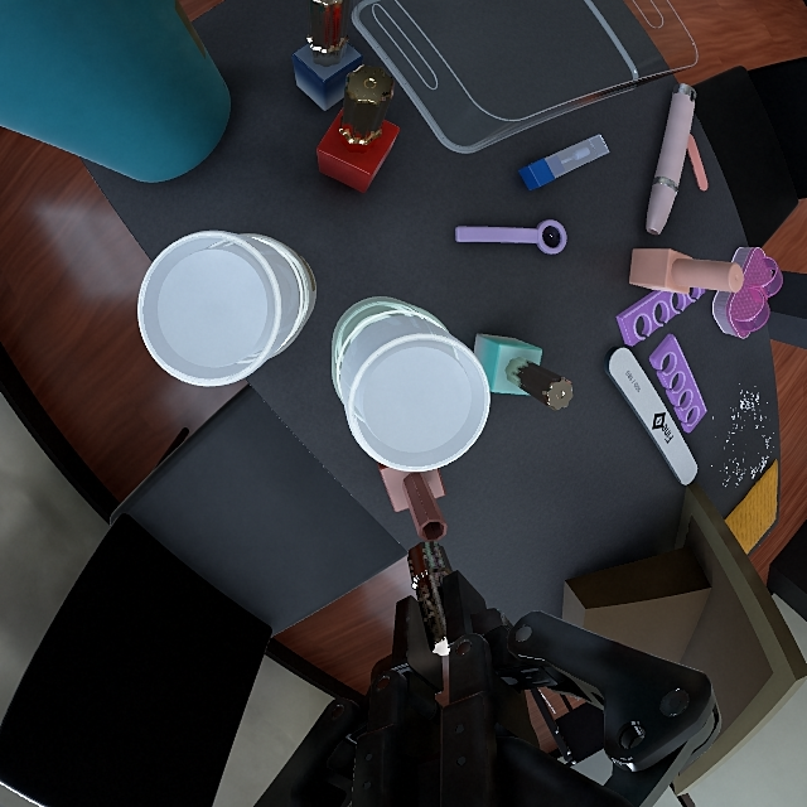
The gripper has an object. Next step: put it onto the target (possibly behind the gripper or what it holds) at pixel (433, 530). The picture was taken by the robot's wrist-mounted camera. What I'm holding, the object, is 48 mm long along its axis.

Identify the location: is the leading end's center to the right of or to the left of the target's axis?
Left
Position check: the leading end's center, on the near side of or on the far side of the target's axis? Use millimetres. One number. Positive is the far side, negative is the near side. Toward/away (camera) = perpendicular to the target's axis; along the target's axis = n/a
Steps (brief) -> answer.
Leading end at (425, 553), target at (433, 530)
Gap along the axis ≈ 5.4 mm
Pushed straight on, it lands at (423, 546)
Its miss has a component of 11.2 px to the far side
Scale that way ≈ 1.7 px/mm
Offset = 11.2 / 1.7 = 6.6 mm
Answer: 6.6
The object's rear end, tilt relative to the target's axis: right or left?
Left
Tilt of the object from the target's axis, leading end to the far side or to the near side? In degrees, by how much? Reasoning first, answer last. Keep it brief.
If it were straight, the object would be seen about 41° from end-on
It's seen about 50° from end-on
Its rear end leans 50 - 41 = 9° to the far side, so its leading end points to the near side
Answer: Near side, 9°
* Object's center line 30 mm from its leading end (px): (441, 608)
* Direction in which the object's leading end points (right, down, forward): [-0.17, -0.45, 0.88]
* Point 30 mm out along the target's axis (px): (450, 575)
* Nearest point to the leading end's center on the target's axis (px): (435, 538)
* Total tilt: 9°
